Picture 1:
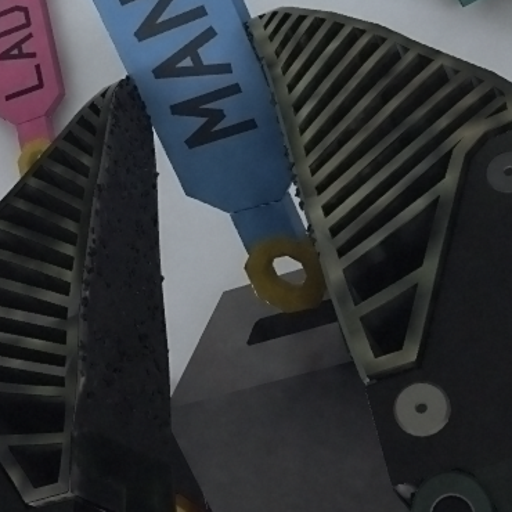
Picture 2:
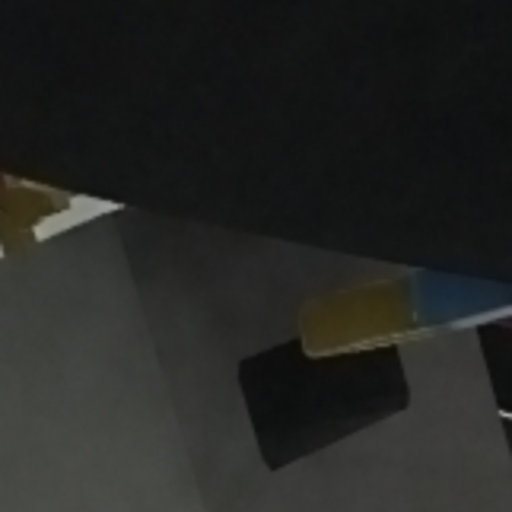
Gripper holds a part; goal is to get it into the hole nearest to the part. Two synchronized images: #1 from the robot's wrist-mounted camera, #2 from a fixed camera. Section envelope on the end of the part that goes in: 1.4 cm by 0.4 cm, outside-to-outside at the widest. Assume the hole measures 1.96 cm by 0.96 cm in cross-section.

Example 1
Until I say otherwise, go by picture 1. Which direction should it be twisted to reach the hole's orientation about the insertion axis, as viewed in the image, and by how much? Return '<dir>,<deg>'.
counterclockwise,10
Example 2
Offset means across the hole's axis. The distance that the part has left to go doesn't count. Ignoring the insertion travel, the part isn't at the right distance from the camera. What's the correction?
Move it farther from the camera.
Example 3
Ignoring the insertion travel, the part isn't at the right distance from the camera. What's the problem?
It's too close to the camera.
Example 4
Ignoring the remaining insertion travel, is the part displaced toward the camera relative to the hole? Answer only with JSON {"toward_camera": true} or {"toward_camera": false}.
{"toward_camera": true}
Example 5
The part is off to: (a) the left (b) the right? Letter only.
b
